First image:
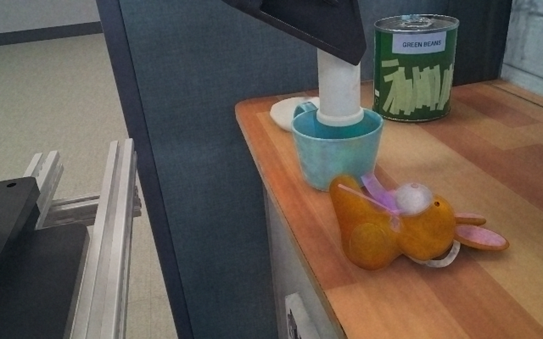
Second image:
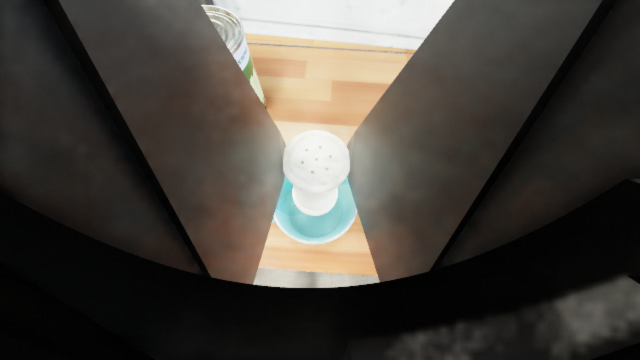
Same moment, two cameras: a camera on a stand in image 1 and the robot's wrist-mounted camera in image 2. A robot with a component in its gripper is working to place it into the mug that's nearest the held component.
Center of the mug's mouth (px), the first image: (336, 121)
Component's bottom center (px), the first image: (340, 117)
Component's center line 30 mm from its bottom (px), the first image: (339, 72)
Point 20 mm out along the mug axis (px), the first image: (336, 91)
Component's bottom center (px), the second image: (315, 193)
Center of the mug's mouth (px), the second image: (314, 198)
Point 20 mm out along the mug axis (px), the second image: (314, 188)
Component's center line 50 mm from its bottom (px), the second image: (316, 159)
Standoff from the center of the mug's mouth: 2.0 mm
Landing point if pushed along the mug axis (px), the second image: (315, 194)
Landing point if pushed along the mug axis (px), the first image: (340, 120)
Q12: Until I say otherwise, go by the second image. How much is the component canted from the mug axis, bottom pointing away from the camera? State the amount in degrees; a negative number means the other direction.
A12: 1
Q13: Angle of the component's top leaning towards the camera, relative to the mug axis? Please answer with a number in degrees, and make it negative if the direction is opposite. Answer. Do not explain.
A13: 1
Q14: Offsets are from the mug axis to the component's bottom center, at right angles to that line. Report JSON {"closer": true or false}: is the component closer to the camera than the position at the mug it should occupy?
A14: {"closer": false}
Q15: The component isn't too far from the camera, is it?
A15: Yes, it is.
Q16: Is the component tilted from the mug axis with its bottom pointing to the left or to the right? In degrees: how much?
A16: Left, 1°
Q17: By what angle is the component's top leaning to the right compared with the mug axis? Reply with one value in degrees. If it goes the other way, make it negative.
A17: 1
